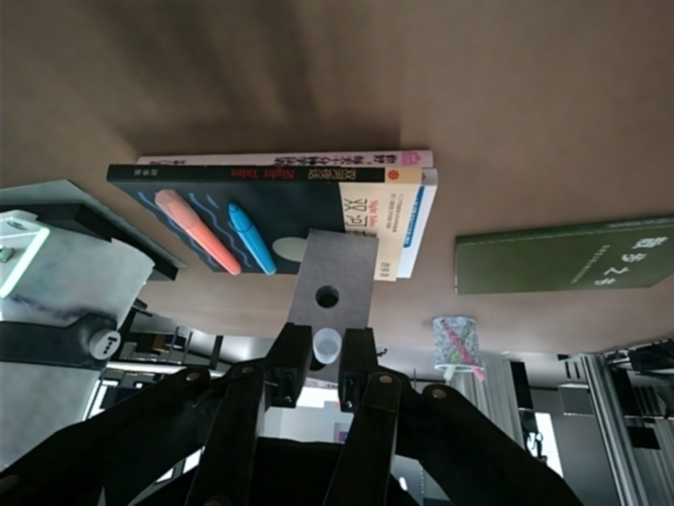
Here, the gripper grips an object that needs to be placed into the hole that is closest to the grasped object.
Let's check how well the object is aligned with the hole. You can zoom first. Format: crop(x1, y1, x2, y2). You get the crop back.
crop(280, 300, 380, 400)
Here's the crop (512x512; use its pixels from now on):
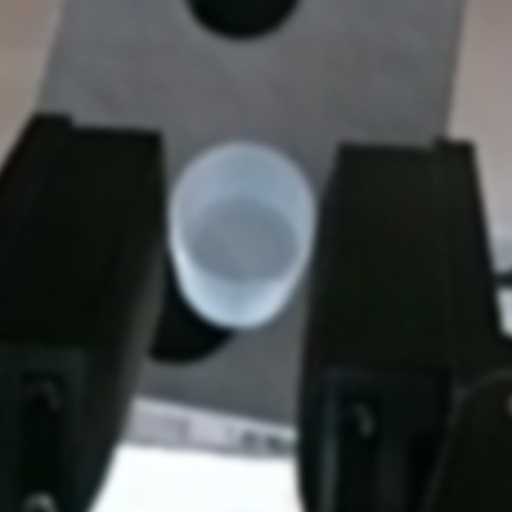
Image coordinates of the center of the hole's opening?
[179, 292]
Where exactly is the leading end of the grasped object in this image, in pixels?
[239, 260]
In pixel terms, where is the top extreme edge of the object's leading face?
[240, 196]
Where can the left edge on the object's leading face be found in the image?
[177, 260]
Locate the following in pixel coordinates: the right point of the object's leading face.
[301, 260]
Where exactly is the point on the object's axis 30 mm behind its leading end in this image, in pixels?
[242, 217]
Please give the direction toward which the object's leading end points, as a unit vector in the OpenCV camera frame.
[-0.04, 0.44, 0.89]
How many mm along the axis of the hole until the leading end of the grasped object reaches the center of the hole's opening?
Hard to tell from nearly end-on: probably 10 to 32 mm. A side view would settle it.
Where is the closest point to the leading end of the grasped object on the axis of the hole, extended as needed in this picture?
[169, 278]
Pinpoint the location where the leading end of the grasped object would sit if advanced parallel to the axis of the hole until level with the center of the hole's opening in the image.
[245, 275]
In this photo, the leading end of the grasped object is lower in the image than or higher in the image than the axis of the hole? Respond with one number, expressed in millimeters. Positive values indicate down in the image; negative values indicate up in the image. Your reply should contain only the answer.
-2.1
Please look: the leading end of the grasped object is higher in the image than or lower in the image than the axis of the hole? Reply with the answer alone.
Higher
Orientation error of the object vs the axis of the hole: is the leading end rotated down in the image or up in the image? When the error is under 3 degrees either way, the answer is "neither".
neither
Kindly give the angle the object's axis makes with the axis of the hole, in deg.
4 degrees
